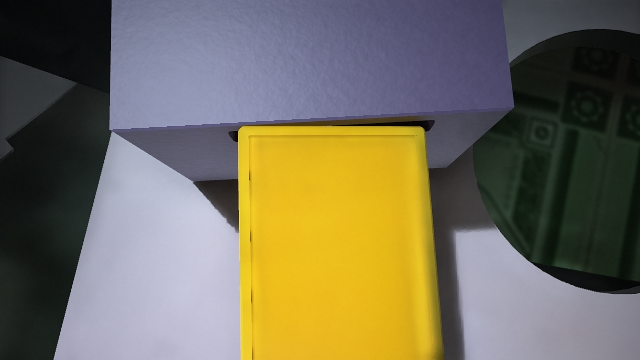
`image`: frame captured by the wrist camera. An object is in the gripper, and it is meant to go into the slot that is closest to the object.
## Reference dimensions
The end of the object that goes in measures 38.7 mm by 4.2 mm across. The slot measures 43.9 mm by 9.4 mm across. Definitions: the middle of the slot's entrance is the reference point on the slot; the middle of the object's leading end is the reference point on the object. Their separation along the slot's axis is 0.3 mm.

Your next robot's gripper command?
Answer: Roll the object 6° counterclockwise, as seen from its rear end. Shift the object 5.1 mm away from the camera. Then slide it straight in.

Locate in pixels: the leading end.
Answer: (331, 126)

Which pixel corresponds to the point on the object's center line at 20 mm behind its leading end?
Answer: (336, 222)

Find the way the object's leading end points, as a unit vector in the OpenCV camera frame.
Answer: [-0.04, -0.98, 0.18]

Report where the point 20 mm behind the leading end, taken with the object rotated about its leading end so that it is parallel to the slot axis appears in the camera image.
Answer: (337, 222)

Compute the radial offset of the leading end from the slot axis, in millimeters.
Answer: 5.1
